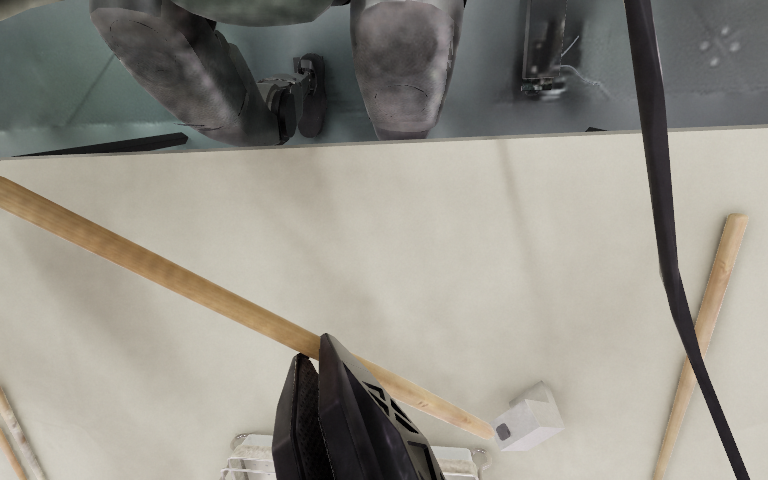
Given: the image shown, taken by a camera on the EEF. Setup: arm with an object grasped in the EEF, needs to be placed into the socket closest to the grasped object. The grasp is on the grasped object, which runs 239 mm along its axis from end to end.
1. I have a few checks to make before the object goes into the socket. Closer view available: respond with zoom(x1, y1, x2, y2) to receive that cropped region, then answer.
zoom(440, 380, 540, 480)
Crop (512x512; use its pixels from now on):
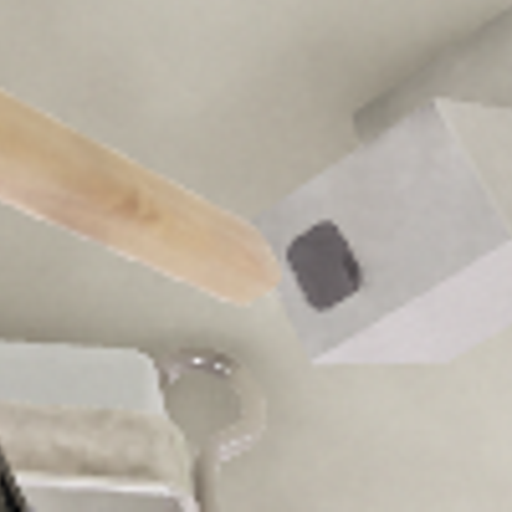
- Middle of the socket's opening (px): (323, 265)
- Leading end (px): (249, 267)
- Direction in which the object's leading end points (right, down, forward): [0.54, 0.52, 0.67]
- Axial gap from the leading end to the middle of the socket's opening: 18.2 mm
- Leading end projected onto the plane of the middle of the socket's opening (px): (329, 270)
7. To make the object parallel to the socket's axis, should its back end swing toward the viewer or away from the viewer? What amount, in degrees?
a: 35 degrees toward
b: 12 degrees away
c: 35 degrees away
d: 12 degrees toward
b
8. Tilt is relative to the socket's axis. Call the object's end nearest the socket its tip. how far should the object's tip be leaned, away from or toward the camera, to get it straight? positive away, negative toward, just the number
-12°
